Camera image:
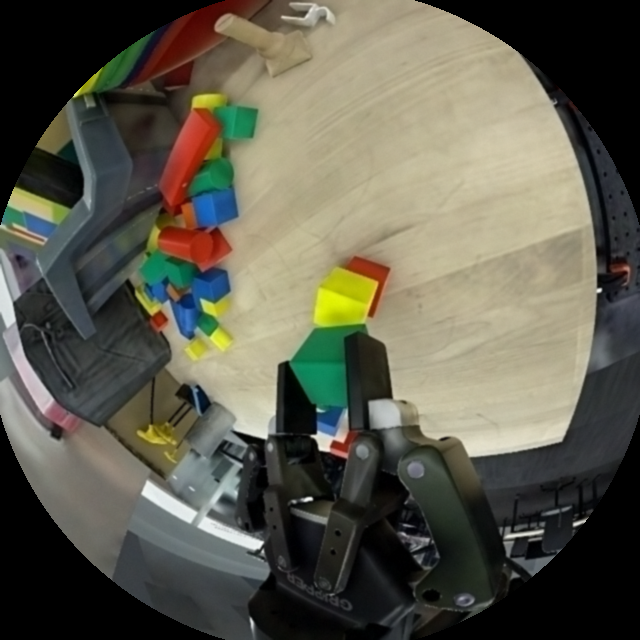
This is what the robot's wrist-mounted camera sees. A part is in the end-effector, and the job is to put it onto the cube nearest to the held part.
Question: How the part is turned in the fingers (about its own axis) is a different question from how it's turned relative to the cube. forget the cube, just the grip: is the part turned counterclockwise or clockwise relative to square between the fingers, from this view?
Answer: clockwise
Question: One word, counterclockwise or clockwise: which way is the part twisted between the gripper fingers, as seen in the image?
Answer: clockwise
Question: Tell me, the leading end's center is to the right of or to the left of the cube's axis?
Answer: right
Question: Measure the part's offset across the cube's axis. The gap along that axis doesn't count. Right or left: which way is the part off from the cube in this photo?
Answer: It's off to the right.
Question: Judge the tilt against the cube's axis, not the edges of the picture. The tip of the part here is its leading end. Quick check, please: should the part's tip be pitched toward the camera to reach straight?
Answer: Yes
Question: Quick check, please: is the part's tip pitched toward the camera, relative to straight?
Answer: No
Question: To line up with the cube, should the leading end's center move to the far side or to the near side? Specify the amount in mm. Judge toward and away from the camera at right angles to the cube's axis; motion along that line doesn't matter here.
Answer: near side, 1.7 mm
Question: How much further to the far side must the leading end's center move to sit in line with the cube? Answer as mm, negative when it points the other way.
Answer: -1.7
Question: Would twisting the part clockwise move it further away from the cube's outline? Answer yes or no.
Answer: No
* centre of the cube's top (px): (337, 314)
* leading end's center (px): (346, 347)
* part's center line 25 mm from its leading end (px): (330, 380)
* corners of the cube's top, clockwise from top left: (317, 286), (368, 305), (355, 340), (312, 323)
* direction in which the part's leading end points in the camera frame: [0.39, -0.53, 0.75]
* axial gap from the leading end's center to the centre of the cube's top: 17.8 mm
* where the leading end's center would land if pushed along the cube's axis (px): (356, 327)
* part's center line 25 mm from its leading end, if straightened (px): (328, 382)
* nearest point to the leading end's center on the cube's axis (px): (326, 333)
